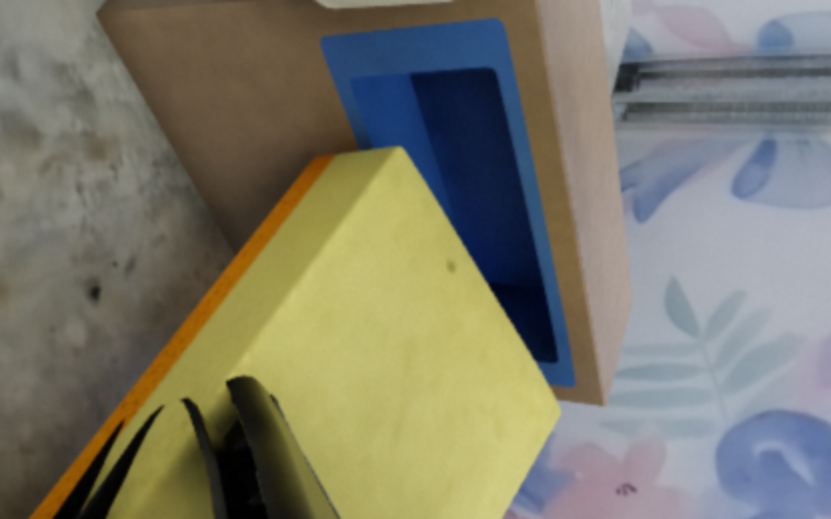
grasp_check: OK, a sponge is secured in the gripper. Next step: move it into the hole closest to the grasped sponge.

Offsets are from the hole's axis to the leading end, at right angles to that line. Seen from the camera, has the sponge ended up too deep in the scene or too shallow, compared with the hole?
Too deep
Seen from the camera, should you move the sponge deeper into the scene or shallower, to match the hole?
Shallower
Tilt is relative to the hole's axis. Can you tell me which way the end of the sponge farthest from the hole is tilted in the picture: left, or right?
Left
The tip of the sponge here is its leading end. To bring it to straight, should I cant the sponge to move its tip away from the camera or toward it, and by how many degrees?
Tip away from the camera, 7°
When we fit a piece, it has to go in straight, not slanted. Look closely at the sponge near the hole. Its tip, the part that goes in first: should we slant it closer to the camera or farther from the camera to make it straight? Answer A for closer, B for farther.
B
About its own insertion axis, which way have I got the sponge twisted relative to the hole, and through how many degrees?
Counterclockwise, through 14 degrees.
